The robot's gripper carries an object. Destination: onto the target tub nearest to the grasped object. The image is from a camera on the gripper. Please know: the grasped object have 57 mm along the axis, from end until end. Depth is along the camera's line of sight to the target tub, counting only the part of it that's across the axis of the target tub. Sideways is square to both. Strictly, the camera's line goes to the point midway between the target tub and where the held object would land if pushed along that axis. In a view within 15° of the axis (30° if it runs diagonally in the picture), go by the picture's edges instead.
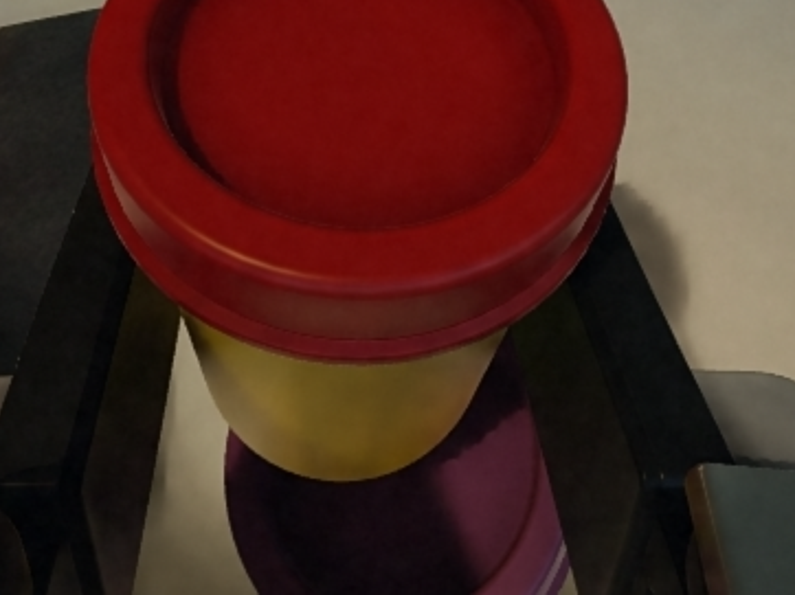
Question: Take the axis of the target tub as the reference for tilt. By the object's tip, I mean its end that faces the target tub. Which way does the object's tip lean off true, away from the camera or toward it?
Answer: Away
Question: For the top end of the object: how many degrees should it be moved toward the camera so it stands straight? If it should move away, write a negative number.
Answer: -8°
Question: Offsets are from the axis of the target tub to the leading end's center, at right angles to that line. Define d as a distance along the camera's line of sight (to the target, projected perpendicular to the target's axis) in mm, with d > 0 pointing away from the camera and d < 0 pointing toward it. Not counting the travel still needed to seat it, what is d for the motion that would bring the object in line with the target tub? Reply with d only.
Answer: -9
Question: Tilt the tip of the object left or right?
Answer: Right
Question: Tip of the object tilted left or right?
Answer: Left
